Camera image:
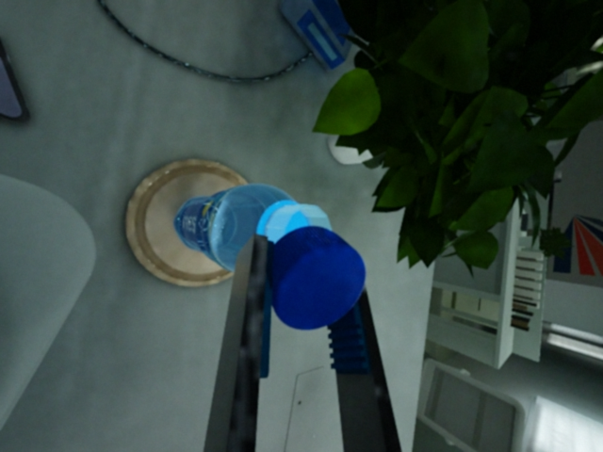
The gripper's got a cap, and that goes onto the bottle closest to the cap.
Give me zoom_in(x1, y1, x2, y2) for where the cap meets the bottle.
zoom_in(220, 180, 400, 360)
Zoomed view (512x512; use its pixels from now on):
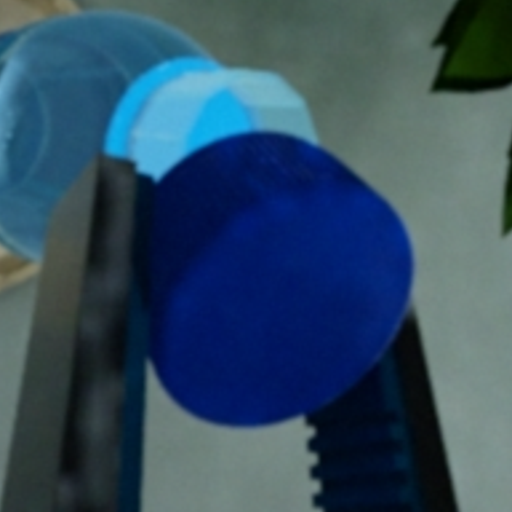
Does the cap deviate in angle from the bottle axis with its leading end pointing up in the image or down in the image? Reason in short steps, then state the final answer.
Leading end at (241, 241)
20 mm back along its center line: (296, 317)
If it were straight, that would be at (332, 267)
The difference has a component of 55.6 px down in the image
At about 7.3 px/mm, that's 55.6 / 7.3 = 7.6 mm
Its back end leans asin(7.6 / 20) = 22° that way, so its leading end points up in the image
=> up
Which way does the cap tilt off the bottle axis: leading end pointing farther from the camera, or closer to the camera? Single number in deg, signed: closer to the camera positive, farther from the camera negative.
-11
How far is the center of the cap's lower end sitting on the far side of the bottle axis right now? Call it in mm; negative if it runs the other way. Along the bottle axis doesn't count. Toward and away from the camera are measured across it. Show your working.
Leading end at (241, 241), bottle at (253, 163)
Gap along the axis ≈ 9.8 mm
Pushed straight on, it lands at (206, 231)
Its miss has a component of 33.2 px closer to the camera
Scale that way ≈ 4.15 px/mm
Offset = 33.2 / 4.15 = 8.0 mm
=> -8.0
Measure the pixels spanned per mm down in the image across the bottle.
5.3
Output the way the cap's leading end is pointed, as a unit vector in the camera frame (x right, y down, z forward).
[-0.37, -0.37, 0.85]
